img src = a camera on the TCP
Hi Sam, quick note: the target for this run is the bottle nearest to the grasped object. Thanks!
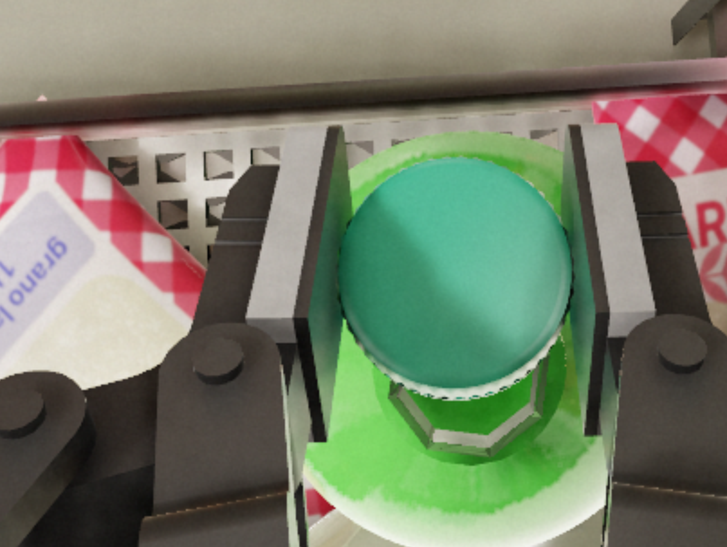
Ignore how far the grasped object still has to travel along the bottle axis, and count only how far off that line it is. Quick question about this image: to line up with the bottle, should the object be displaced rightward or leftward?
It should be displaced rightward.
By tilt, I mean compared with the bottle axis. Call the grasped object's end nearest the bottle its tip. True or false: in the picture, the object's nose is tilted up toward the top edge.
False
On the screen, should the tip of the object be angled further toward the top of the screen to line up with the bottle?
Yes
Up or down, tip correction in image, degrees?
Up 9°
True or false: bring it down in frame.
True
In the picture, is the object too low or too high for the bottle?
It's too high in the picture.
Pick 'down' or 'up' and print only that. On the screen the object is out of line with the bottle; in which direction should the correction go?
down
